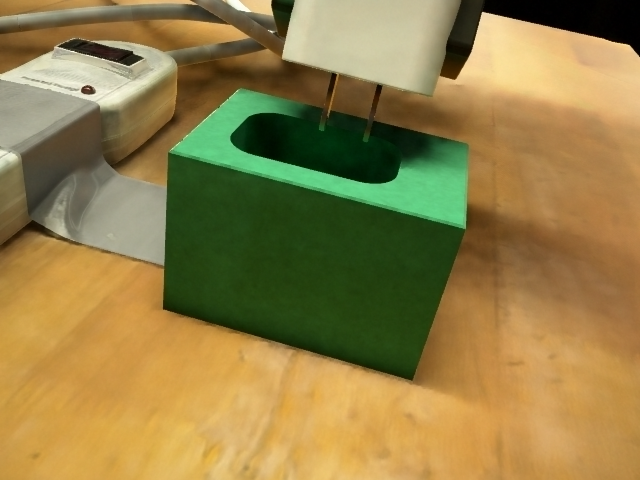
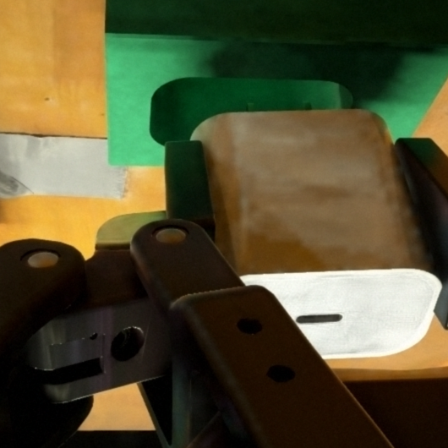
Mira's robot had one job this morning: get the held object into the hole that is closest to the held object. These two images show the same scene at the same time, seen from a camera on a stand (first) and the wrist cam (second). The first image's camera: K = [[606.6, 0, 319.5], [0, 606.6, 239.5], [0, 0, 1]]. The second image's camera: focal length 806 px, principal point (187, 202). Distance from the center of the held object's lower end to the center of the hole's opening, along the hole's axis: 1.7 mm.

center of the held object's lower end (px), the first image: (343, 135)
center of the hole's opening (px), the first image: (318, 145)
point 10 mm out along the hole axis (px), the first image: (324, 111)
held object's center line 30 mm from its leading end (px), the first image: (371, 27)
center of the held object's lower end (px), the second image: (276, 109)
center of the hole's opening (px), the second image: (248, 117)
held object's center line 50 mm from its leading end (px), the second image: (312, 284)
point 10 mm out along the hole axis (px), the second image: (250, 154)
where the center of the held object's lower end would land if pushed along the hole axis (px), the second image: (276, 102)
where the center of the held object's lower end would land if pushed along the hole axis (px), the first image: (342, 141)
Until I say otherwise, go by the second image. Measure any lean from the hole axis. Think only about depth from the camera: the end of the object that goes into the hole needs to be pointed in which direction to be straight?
Toward the camera
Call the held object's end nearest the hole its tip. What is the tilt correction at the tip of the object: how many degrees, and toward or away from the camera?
16° toward the camera
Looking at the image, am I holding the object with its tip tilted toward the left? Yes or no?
Yes
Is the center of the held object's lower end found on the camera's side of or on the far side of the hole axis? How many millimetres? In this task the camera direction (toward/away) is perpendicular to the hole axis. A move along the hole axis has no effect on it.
camera's side, 5 mm
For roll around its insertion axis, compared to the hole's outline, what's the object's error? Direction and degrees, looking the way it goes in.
Counterclockwise 3°
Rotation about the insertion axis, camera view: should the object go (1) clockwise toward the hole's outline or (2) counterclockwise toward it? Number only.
1
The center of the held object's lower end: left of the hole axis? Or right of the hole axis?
right
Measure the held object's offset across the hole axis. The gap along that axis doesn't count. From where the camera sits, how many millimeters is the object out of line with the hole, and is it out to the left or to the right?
7 mm, to the right
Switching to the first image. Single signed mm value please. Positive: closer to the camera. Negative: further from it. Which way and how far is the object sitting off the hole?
-6
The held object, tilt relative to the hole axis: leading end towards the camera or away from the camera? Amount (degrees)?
towards, 16 degrees
